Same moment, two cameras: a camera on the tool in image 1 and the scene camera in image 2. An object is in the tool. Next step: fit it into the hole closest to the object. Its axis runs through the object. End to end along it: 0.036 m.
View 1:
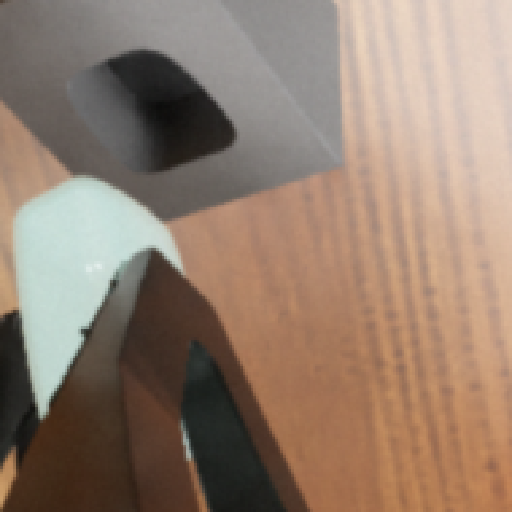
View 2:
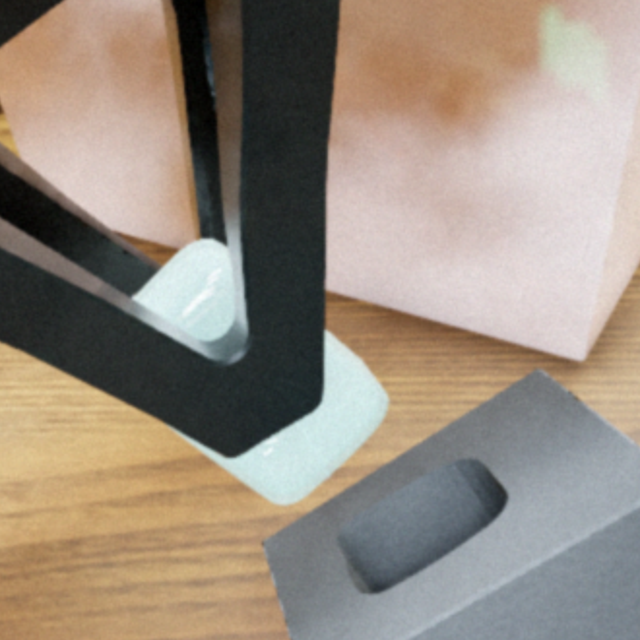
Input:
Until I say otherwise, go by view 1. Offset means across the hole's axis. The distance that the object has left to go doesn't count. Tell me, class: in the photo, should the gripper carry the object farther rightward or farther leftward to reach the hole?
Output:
It should carry it farther rightward.

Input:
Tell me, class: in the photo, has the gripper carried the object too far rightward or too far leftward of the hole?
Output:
It has carried it too far leftward.

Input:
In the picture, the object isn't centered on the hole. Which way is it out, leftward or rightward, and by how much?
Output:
Leftward, 6.3 mm

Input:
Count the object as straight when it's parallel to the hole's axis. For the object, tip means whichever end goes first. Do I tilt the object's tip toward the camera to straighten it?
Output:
No.

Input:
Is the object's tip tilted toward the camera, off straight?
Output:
Yes.

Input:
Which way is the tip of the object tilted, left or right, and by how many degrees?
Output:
Left, 16 degrees

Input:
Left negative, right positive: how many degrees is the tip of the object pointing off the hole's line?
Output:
-16°

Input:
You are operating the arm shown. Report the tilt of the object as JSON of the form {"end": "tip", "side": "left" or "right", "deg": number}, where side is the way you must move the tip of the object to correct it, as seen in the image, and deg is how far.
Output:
{"end": "tip", "side": "right", "deg": 16}

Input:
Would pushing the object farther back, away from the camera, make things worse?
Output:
Yes
